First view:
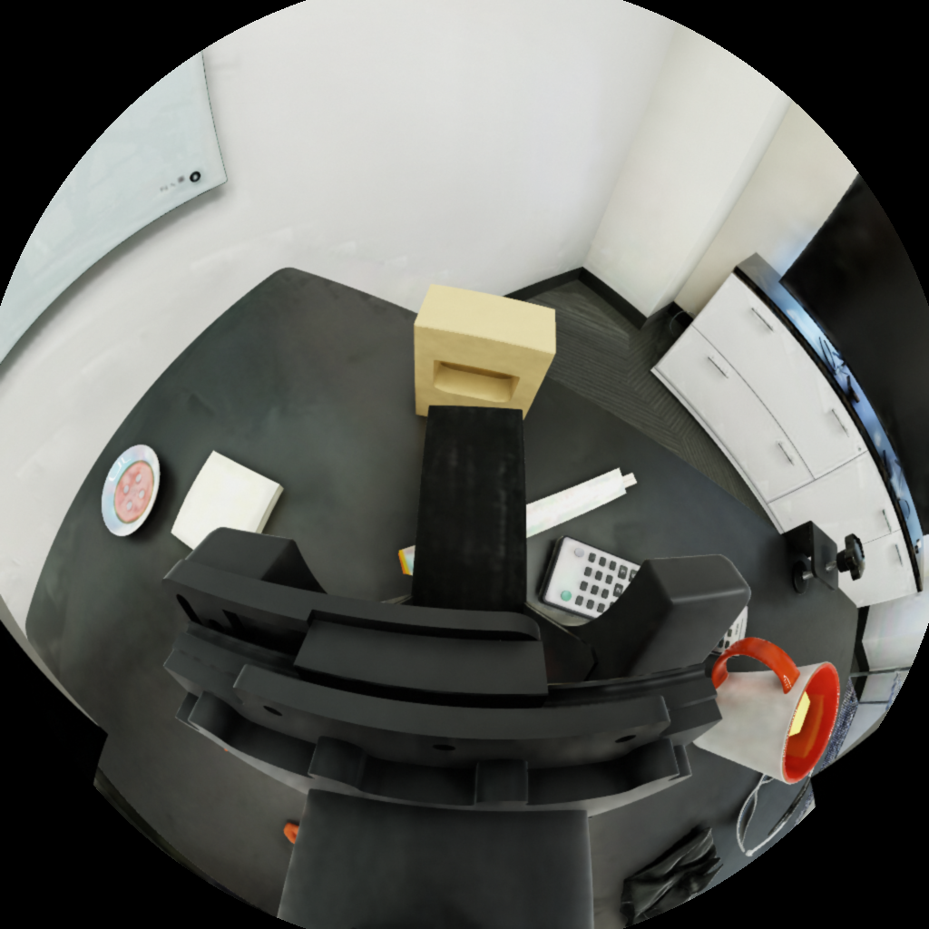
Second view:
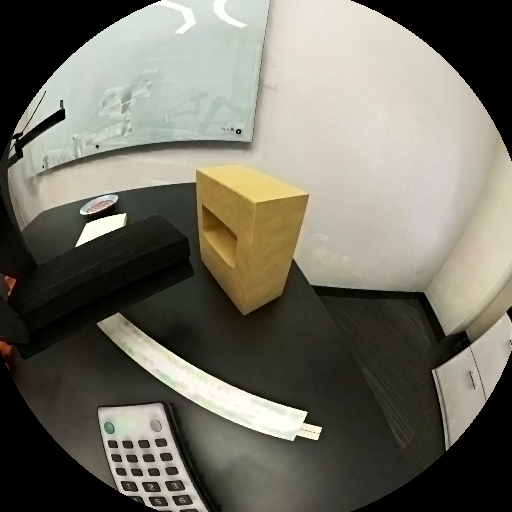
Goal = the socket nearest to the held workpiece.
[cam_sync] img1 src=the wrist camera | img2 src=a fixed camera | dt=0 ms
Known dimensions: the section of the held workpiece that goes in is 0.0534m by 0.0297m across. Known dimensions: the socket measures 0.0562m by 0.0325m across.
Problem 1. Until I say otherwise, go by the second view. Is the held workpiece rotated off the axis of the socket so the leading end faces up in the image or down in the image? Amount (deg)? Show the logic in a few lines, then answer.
Leading end at (175, 242)
50 mm back along its center line: (106, 271)
If it were straight, that would be at (105, 266)
The difference has a component of 4.7 px down in the image
At about 1.63 px/mm, that's 4.7 / 1.63 = 2.9 mm
Its tail end leans asin(2.9 / 50) = 3° that way, so its leading end points up in the image
Final answer: 3° up
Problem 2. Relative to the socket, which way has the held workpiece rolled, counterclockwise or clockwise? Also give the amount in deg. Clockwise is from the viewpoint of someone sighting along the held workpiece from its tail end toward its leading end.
7° counterclockwise
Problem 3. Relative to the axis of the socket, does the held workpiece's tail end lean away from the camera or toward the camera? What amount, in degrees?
6° toward
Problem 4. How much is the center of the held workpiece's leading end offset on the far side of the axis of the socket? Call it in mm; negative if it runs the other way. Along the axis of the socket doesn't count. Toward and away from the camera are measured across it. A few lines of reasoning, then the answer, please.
The second view: leading end at (175, 242), socket at (216, 235)
The first view: leading end at (475, 419), socket at (473, 383)
Let g be the gap along the axis, d the offset away from the second view's camera, and s the offset downward in the second view
s ≈ -3.5 mm
In the second view it looks 28.1 mm out along the axis: 0.93 g + 0.37 d = 28.1
In the first view it looks 5.0 mm across the axis (right is positive): -0.82 d + 0.57 s = 5.0
Solving: g = 33.6 mm, d = -8.5 mm
Final answer: -8.5
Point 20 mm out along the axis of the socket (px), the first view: (469, 406)
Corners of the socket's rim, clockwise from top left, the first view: (433, 359), (520, 376), (509, 405), (432, 389)
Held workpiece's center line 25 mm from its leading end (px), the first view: (473, 456)
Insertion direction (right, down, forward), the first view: [0.16, -0.89, 0.42]
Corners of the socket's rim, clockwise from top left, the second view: (201, 203), (237, 235), (235, 272), (203, 235)
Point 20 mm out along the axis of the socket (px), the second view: (192, 242)
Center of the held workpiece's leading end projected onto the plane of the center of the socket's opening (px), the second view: (219, 229)
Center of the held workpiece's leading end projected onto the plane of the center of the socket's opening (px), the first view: (482, 377)
